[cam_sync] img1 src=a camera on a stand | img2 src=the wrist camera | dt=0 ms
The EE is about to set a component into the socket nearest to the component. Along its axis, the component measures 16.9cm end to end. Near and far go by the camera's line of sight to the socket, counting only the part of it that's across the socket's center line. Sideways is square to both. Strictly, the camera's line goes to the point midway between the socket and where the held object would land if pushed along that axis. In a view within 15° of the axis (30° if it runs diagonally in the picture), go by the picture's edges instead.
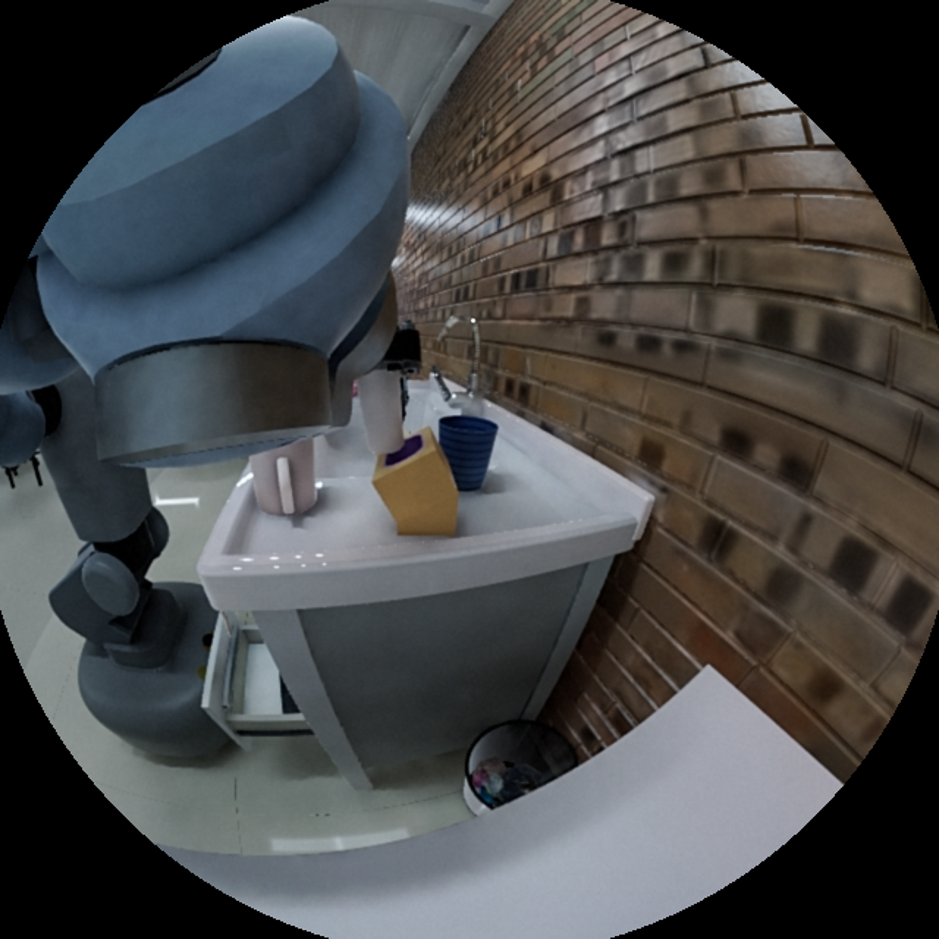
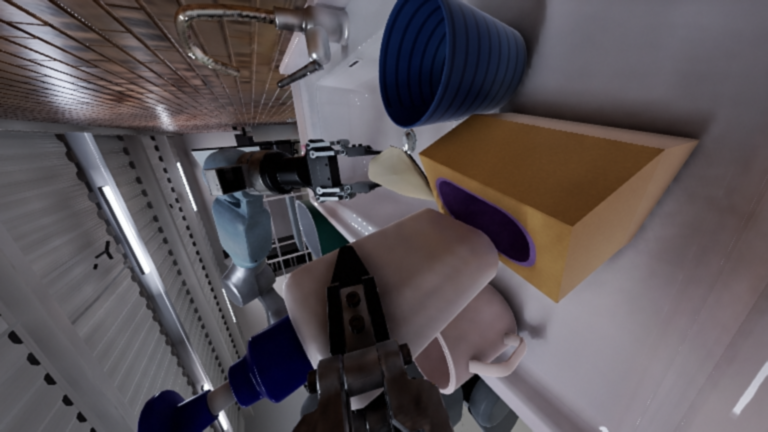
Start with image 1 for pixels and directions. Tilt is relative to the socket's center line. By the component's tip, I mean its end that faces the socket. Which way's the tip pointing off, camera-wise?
Away from the camera.
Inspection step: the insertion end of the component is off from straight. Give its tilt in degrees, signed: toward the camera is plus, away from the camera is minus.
-15°
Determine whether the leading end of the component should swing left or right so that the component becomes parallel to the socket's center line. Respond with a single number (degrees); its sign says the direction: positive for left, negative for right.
-19
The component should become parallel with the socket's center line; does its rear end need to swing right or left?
left
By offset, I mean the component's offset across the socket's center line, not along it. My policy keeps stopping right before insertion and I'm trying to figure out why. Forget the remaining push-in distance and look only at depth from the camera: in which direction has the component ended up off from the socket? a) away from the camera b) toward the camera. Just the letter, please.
a
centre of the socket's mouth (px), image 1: (404, 449)
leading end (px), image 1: (386, 441)
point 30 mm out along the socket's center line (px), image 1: (391, 426)
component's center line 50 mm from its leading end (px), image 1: (381, 399)
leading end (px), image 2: (455, 239)
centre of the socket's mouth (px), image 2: (477, 218)
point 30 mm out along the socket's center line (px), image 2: (441, 246)
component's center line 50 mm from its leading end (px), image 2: (402, 275)
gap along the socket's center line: 15.8 mm
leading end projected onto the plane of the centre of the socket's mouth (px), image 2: (472, 226)
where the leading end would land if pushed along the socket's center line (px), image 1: (393, 452)
